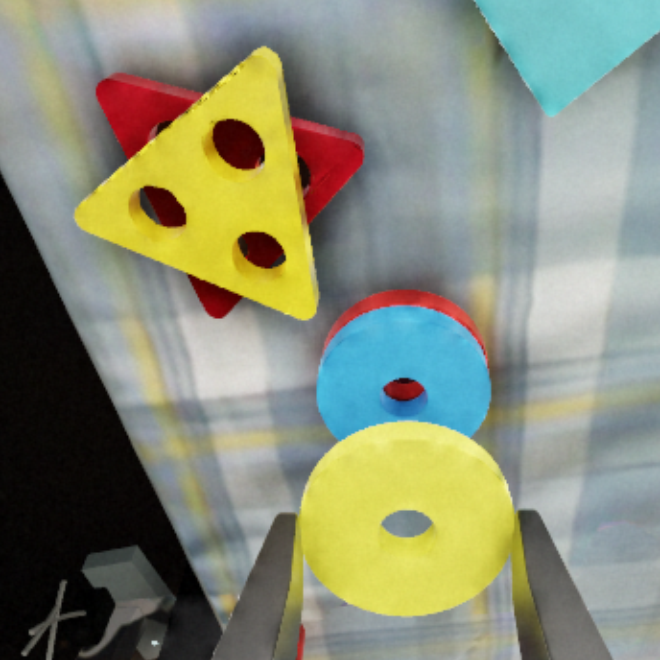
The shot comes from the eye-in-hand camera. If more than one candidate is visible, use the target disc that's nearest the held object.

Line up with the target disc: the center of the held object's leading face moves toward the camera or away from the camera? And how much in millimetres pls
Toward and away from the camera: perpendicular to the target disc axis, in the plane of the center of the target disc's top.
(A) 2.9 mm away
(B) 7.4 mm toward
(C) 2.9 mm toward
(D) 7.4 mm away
C
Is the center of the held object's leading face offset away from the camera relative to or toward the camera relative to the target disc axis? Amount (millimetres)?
Away, 2.9 mm
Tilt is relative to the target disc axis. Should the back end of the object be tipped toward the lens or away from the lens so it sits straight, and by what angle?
Away from the lens, 11°
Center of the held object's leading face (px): [406, 513]
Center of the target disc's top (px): [403, 398]
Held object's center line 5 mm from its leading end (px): [406, 527]
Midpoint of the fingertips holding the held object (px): [401, 519]
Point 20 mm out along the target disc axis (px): [404, 448]
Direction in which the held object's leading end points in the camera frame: [-0.01, -0.50, 0.87]
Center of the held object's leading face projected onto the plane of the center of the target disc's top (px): [404, 407]
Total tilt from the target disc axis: 11 degrees
